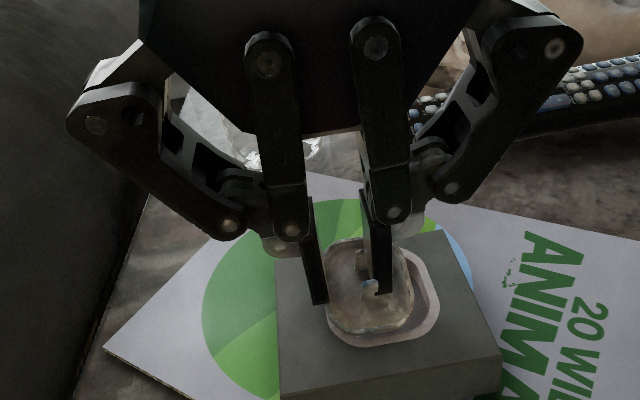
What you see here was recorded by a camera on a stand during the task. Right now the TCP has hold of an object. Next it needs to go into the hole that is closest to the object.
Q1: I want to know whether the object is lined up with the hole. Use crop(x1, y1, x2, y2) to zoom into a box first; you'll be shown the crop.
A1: crop(270, 170, 500, 400)
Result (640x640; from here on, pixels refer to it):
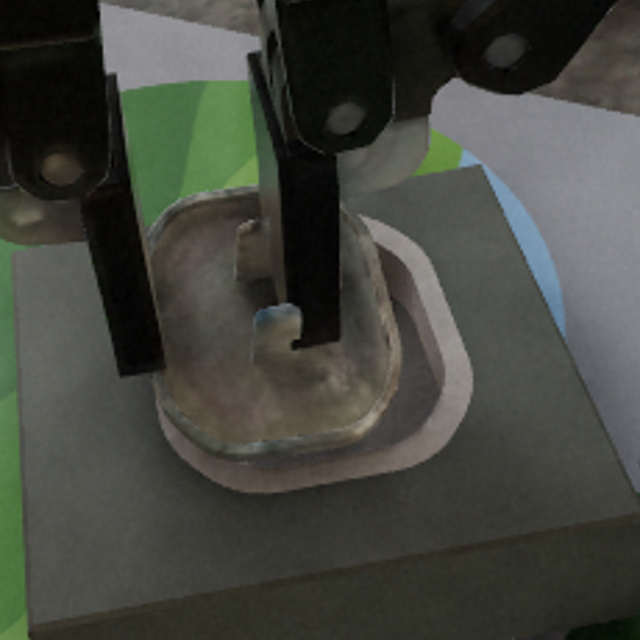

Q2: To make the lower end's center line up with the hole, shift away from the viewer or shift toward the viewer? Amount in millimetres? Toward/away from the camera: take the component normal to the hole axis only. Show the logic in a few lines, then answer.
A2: Lower end at (265, 319), hole at (300, 339)
Gap along the axis ≈ 7.0 mm
Pushed straight in, it lands at (270, 353)
Its miss has a component of 10.2 px toward the viewer
Scale that way ≈ 5.32 px/mm
Offset = 10.2 / 5.32 = 1.9 mm
Final answer: away, 1.9 mm

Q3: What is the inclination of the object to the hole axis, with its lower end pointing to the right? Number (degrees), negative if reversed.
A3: -5

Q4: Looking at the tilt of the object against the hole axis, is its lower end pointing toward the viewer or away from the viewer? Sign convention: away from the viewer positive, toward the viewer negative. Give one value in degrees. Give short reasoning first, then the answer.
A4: If it were straight, the object would be seen about 43° from end-on
It's seen about 24° from end-on
Its top leans 43 - 24 = 19° toward the viewer, so its lower end points away from the viewer
Final answer: 19

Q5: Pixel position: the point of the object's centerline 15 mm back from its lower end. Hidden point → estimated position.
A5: (269, 272)

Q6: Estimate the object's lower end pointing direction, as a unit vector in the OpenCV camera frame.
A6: [0.05, 0.55, 0.83]

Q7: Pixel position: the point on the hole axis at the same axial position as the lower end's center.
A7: (296, 305)
